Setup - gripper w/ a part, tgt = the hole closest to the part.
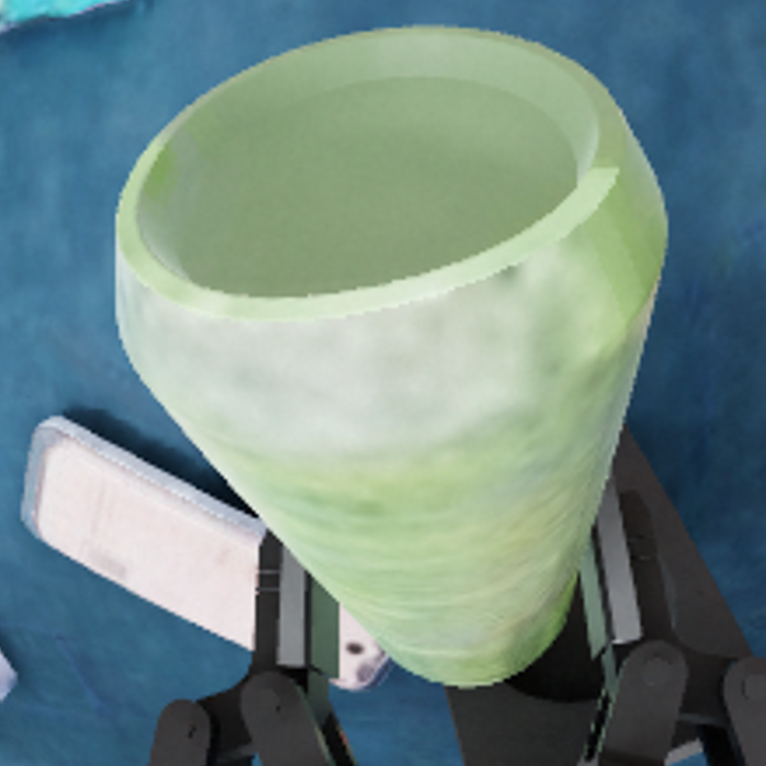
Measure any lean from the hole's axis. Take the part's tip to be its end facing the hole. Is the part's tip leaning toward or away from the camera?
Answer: It's leaning away from the camera.
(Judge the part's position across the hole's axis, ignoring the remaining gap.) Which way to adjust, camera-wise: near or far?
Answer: Near.
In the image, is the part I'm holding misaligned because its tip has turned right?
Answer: No
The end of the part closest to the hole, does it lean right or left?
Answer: It leans left.
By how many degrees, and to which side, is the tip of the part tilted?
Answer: 3° to the left
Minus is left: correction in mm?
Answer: 29 mm
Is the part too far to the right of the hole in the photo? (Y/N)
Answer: N
